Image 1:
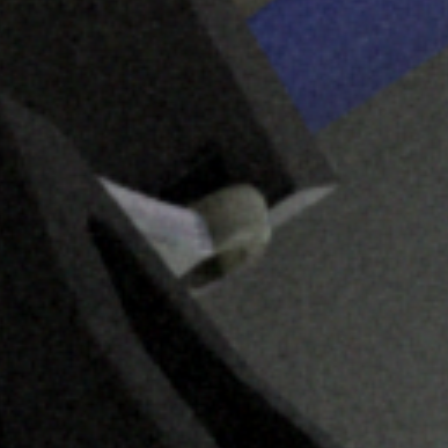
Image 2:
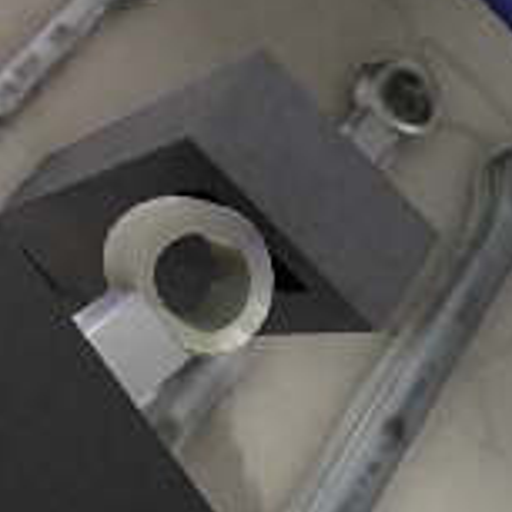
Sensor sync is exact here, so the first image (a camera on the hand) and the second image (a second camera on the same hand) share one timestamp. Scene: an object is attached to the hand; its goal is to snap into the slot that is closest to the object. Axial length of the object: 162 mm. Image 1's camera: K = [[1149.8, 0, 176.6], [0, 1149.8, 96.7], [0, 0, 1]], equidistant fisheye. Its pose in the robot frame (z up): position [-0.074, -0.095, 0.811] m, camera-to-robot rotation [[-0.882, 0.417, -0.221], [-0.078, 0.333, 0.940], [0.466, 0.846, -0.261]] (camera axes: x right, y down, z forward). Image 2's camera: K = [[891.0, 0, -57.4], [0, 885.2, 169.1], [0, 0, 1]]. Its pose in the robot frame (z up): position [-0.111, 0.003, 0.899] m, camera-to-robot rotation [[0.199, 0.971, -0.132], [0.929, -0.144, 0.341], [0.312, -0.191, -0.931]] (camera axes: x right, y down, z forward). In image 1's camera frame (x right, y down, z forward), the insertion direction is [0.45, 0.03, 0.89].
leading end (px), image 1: [227, 258]
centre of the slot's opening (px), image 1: [169, 198]
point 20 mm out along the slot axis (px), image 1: [111, 204]
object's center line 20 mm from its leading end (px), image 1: [178, 239]
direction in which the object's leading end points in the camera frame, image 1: [0.40, 0.27, 0.88]
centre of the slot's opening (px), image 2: [239, 241]
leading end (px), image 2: [247, 228]
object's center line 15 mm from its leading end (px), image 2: [171, 289]
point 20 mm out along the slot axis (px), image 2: [173, 330]
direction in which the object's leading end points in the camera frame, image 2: [0.79, -0.58, 0.19]
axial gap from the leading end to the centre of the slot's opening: 6.6 mm
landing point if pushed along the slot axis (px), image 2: [269, 197]
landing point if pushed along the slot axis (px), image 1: [243, 254]
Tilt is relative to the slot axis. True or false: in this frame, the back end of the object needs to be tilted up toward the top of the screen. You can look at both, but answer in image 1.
False
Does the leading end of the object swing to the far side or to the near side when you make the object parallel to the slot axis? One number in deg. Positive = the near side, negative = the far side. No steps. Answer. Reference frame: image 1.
5
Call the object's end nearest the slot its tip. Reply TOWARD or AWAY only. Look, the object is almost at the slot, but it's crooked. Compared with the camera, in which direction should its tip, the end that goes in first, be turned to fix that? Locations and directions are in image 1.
TOWARD
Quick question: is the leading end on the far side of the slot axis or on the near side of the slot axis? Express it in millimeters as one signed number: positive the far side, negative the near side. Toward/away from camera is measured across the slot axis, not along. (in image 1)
-12.0
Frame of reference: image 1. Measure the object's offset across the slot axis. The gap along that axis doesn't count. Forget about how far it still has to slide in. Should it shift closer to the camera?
No
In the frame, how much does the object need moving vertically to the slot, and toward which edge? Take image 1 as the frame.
11.6 mm, toward the top edge
